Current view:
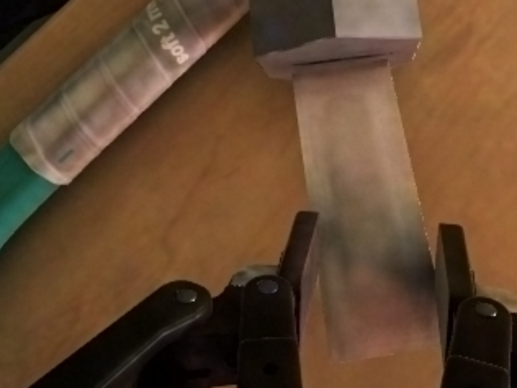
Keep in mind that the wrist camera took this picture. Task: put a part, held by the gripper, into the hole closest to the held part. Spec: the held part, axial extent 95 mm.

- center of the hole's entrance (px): (339, 59)
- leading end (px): (339, 66)
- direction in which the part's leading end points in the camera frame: [-0.14, -0.87, 0.47]
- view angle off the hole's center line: 77°
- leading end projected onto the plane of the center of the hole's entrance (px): (338, 59)
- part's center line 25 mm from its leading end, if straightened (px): (347, 134)
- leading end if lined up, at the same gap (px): (339, 66)
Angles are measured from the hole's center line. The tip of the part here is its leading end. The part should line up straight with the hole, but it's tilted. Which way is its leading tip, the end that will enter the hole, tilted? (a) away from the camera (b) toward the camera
a
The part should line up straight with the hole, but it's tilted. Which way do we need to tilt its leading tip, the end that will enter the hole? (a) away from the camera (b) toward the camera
b
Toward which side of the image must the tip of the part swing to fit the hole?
Right
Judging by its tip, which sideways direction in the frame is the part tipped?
Left
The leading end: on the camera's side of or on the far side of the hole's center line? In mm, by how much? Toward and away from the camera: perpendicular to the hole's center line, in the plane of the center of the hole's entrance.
Can't tell exactly from this view: probably between 9.0 mm to the camera's side and 3.0 mm to the far side. I'd look again from closer, or from another side.
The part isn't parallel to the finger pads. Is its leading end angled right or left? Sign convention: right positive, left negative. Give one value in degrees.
-14
